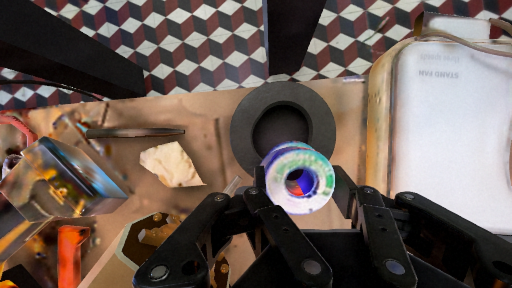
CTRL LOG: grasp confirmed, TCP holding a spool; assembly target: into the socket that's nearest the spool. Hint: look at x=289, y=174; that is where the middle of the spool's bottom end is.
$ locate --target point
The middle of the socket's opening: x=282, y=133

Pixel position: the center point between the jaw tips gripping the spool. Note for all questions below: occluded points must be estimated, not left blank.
x=295, y=175
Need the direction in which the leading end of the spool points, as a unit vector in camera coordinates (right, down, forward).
[-0.02, -0.19, 0.98]
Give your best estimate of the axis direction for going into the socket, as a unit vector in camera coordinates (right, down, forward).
[0.07, 0.00, 1.00]
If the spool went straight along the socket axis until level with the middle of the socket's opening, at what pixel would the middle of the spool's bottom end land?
x=288, y=172
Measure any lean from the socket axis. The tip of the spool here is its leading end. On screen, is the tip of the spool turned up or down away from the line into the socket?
up
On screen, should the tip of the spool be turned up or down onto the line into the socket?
down
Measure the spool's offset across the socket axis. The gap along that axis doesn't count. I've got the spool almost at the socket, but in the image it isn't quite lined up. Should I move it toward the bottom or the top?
top
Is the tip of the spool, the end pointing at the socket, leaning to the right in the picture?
No
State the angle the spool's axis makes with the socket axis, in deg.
12°
